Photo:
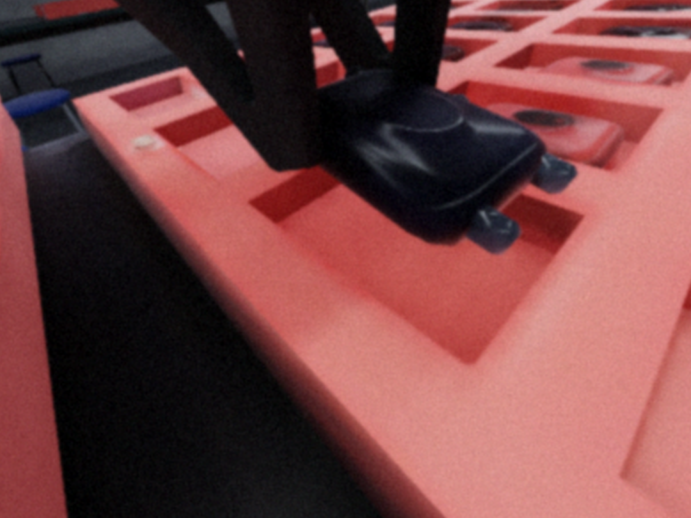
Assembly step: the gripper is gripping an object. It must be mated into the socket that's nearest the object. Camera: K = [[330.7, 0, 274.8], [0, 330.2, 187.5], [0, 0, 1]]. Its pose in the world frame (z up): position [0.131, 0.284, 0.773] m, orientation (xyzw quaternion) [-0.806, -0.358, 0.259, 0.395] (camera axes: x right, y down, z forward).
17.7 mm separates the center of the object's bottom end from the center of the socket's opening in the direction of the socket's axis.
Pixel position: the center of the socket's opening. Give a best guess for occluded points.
(394, 208)
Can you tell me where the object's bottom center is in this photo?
(398, 154)
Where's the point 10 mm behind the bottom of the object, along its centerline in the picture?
(413, 110)
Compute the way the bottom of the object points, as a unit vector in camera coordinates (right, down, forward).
[-0.03, 0.73, 0.68]
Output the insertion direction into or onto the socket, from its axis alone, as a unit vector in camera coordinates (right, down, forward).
[0.13, 0.82, 0.55]
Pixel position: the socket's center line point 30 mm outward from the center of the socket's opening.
(404, 87)
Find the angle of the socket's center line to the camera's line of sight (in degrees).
52°
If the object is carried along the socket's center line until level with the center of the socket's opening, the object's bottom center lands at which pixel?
(392, 220)
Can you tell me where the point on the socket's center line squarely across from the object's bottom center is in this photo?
(400, 143)
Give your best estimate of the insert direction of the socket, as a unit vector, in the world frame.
[0.00, 0.00, -1.00]
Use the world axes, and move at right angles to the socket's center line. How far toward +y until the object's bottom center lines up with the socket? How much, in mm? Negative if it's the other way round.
3.9
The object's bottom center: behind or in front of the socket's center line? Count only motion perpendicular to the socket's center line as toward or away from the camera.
In front
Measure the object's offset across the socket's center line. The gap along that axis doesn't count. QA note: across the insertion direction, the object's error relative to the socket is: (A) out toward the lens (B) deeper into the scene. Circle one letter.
A
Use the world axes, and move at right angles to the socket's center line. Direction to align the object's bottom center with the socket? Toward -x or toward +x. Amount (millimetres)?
-x, 2.3 mm
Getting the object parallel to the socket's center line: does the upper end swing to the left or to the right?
Left
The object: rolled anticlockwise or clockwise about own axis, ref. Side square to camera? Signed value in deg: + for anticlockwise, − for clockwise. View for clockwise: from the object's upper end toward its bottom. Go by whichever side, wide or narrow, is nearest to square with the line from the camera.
-26
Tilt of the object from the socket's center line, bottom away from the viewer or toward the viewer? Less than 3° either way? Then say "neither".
Away
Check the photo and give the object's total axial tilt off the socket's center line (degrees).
13°
